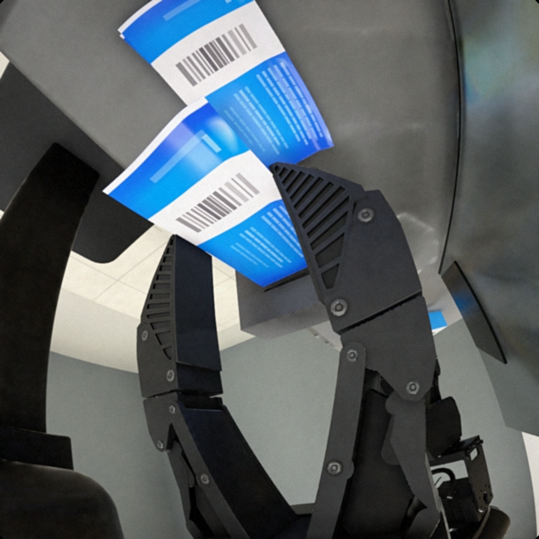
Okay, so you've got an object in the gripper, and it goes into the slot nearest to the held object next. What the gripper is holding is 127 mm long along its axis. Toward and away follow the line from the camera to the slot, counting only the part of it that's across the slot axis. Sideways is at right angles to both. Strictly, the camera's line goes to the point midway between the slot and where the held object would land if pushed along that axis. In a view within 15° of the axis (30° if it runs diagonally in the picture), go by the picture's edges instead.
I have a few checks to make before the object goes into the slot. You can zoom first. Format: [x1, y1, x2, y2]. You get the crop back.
[90, 60, 400, 370]
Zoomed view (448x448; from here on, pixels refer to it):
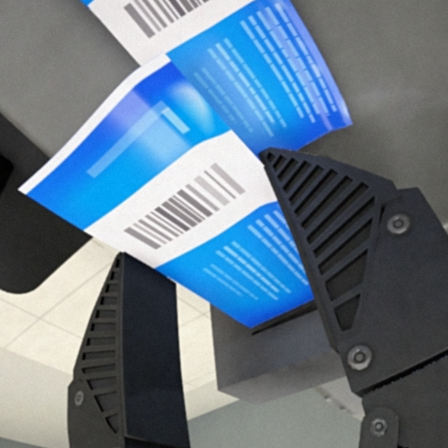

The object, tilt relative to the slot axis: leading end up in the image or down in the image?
up

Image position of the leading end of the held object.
(301, 305)

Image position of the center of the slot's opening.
(302, 311)

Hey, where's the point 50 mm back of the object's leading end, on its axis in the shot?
(244, 258)

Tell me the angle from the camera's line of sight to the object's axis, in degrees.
32.4°

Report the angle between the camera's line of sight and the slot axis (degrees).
33.7°

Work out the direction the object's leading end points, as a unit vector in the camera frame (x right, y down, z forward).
[0.51, 0.35, 0.79]

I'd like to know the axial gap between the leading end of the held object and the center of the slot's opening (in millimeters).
4.0 mm

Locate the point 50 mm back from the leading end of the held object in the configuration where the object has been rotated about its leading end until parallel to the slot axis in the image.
(246, 251)

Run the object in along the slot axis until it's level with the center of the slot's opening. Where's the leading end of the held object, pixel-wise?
(304, 308)
